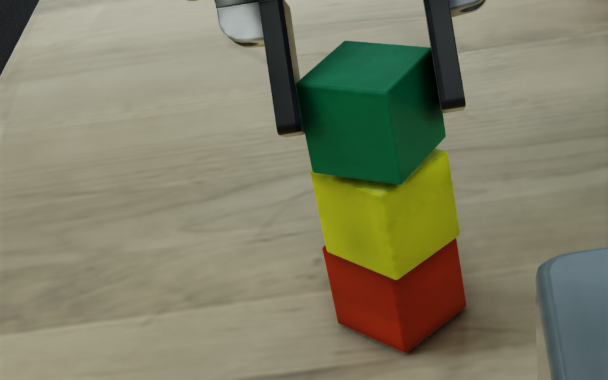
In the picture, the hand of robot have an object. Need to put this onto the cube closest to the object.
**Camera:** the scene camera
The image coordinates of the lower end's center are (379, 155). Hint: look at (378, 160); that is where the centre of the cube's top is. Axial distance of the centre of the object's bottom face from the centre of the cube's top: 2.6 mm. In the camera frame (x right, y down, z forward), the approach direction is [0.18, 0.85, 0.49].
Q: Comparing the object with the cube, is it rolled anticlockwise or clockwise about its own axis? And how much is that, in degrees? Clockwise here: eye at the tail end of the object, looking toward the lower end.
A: Anticlockwise, 15.7°

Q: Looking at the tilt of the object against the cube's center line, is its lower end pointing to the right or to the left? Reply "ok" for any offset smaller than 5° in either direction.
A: ok

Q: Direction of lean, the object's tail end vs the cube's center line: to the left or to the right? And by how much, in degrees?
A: Right, 0.4°

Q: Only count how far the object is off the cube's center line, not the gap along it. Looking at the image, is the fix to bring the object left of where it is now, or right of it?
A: The fix is to bring it left.

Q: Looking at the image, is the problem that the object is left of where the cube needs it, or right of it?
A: It's right of it.

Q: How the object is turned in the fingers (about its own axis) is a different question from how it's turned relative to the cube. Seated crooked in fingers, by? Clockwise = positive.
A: +30.5°

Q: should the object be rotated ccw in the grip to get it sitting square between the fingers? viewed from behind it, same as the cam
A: yes

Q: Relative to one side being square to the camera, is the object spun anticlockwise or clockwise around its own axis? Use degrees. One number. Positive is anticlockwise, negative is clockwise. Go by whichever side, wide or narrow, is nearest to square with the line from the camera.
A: -33.0

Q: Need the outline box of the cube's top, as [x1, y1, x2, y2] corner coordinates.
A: [308, 128, 449, 196]

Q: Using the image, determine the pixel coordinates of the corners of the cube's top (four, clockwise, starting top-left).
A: (308, 170), (375, 128), (449, 151), (381, 196)

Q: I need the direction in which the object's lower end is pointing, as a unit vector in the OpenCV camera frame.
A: [0.18, 0.86, 0.49]

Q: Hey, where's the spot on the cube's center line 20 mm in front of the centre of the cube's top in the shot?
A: (367, 100)

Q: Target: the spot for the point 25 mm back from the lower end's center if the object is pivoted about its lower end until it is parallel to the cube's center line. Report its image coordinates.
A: (366, 78)

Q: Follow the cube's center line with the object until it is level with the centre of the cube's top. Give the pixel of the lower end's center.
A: (381, 162)
